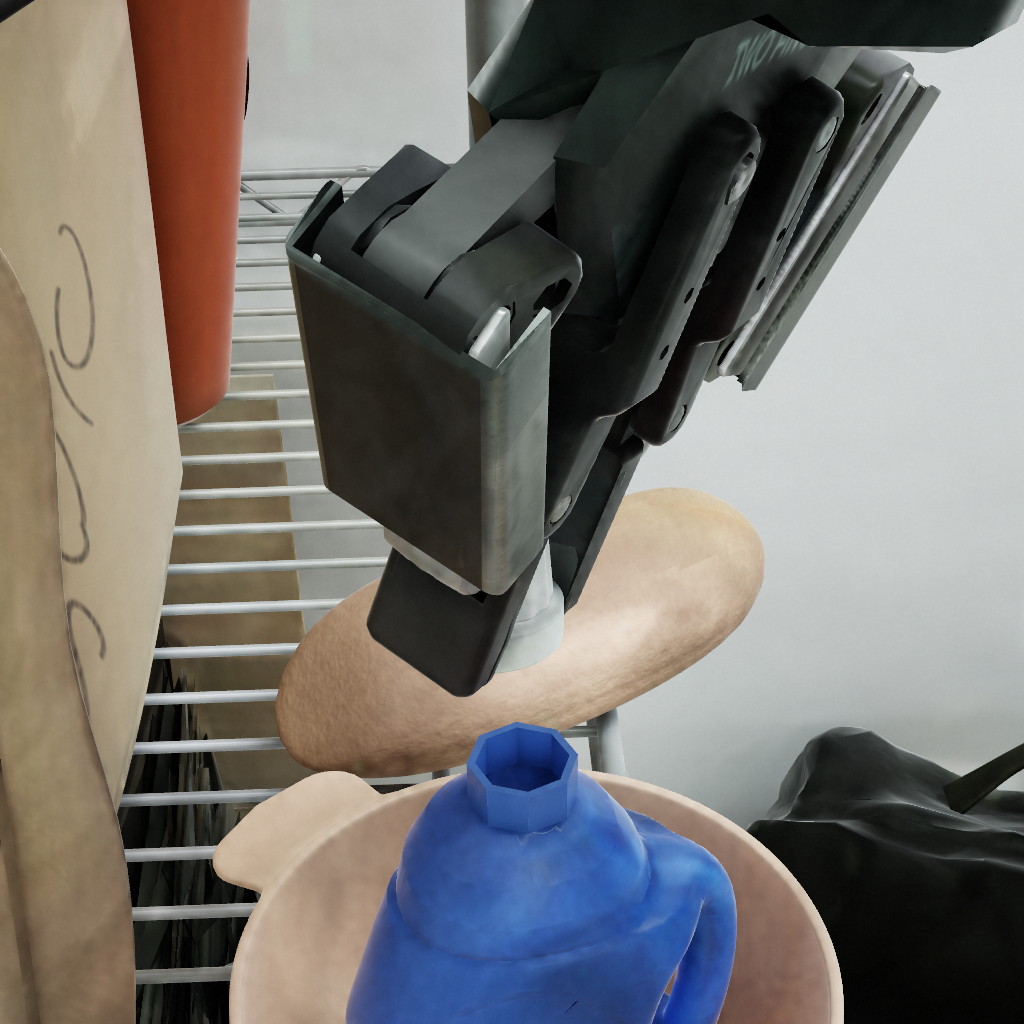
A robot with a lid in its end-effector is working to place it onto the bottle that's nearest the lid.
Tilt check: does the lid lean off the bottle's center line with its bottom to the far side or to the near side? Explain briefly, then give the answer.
Bottom at (491, 635)
10 mm back along its center line: (488, 583)
If it were straight, that would be at (490, 587)
The difference has a component of 3.8 px to the far side
At about 3.63 px/mm, that's 3.8 / 3.63 = 1.0 mm
Its tail end leans asin(1.0 / 10) = 6° that way, so its bottom points to the near side
Final answer: near side
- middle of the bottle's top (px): (522, 758)
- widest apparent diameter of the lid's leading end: 145 px
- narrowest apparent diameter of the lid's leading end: 78 px
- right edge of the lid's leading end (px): (564, 631)
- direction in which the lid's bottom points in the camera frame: [0.05, 0.88, 0.48]
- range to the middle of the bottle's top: 33.7 cm
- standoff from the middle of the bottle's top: 27.8 mm
